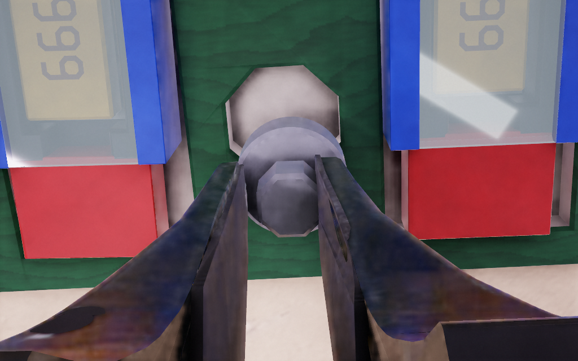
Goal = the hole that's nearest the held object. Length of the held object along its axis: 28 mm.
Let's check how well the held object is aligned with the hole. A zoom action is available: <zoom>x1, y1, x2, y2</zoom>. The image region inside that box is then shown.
<zoom>100, 0, 420, 320</zoom>
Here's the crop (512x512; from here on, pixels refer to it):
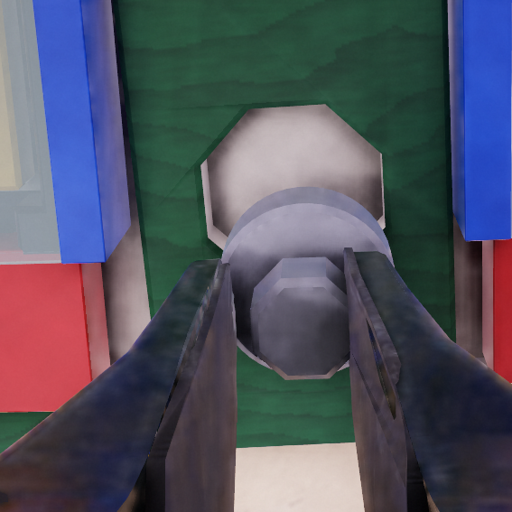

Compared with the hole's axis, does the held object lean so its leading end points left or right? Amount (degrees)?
left, 1°

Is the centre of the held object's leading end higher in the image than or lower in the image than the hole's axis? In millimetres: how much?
lower, 8.2 mm

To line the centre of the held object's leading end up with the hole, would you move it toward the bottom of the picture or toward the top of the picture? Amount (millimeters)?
up, 8.2 mm

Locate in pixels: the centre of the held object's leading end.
[307, 268]

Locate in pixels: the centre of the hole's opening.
[292, 198]

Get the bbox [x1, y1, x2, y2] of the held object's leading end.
[222, 185, 392, 347]

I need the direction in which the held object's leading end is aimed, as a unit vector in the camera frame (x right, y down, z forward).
[0.01, -0.31, 0.95]

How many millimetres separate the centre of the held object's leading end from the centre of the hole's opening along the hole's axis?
Can't tell exactly from nearly end-on: probably 5 to 23 mm. A side view would help.

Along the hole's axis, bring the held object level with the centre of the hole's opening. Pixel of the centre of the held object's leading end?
[308, 247]
